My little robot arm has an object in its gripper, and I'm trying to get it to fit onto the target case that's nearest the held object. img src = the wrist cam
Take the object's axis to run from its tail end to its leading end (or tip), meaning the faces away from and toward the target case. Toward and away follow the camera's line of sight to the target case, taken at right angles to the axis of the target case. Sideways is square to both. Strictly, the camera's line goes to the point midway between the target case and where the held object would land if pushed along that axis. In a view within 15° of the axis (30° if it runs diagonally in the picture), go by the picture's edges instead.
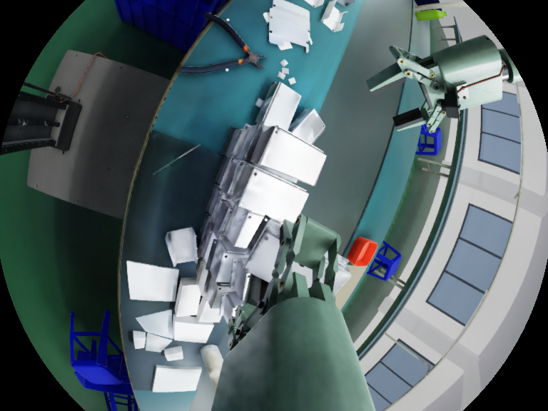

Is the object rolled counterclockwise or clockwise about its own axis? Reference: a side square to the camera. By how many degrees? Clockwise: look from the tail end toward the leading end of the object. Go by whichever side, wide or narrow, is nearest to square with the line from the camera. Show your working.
Across its leading end, its midline runs from [254, 234] to [335, 277]
Square to the camera, that would run from [249, 256] to [344, 256]
So it's rolled about 31° clockwise
=> clockwise, 31 degrees
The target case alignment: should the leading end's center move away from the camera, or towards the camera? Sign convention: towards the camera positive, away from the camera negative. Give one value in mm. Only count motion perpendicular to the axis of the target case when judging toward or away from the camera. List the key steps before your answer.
Leading end at [297, 257], target case at [270, 237]
Gap along the axis ≈ 68.4 mm
Pushed straight on, it lands at [268, 232]
Its miss has a component of 5.3 px towards the camera
Scale that way ≈ 0.54 px/mm
Offset = 5.3 / 0.54 = 9.8 mm
=> -9.8
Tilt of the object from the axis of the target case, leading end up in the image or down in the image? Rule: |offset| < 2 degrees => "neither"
up
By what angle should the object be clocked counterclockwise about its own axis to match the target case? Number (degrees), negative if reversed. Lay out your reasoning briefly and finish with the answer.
Across its leading end, its midline runs from [254, 234] to [335, 277]
Matched to the target case, that would run from [253, 235] to [336, 275]
So it's rolled about 2° clockwise
=> 2
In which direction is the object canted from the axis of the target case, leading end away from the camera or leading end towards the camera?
away
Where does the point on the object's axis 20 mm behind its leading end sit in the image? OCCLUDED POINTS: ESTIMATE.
[296, 267]
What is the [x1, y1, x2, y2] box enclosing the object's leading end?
[244, 214, 349, 291]
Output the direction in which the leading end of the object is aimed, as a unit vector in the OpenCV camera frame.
[0.12, -0.25, 0.96]
